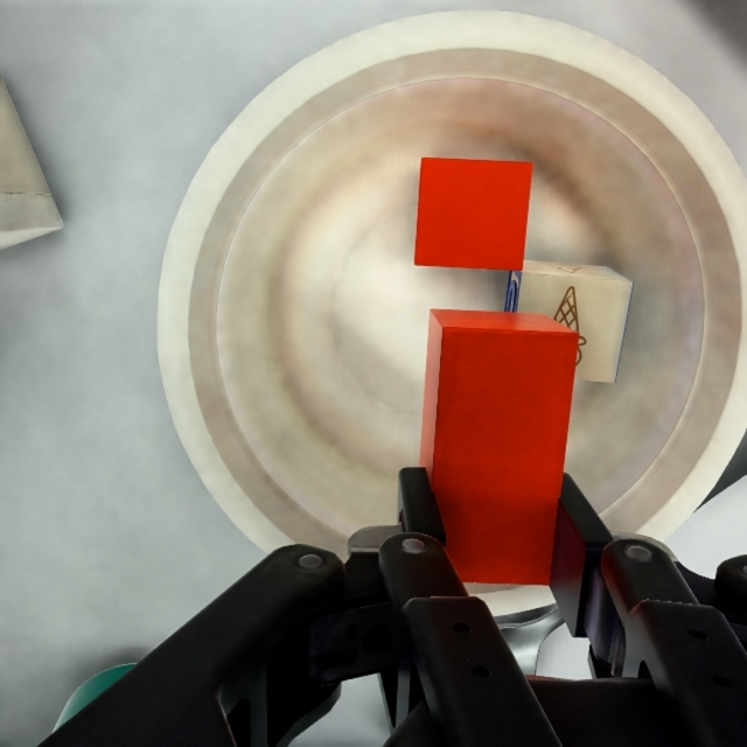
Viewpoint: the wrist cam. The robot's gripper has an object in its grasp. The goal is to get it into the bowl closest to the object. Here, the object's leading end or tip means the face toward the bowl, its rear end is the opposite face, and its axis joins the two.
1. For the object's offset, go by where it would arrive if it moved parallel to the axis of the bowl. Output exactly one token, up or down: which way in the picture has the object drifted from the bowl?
down

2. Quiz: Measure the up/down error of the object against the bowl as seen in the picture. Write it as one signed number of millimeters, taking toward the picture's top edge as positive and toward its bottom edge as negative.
-20.2 mm

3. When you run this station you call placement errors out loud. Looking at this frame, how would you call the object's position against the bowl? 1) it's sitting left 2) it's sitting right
2

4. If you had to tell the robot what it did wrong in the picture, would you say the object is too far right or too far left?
I'd say it's too far right.
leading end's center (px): (477, 423)
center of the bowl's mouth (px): (466, 346)
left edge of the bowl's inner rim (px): (187, 347)
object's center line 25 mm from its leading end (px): (495, 456)
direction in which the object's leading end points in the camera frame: [-0.02, -0.23, 0.97]

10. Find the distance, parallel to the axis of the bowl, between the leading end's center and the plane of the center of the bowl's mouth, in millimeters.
Can't tell exactly from nearly end-on: about 0 to 10 mm. A look from the side would settle it.
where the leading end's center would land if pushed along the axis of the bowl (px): (477, 422)
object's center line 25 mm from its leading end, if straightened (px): (495, 456)
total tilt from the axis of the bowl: 0°
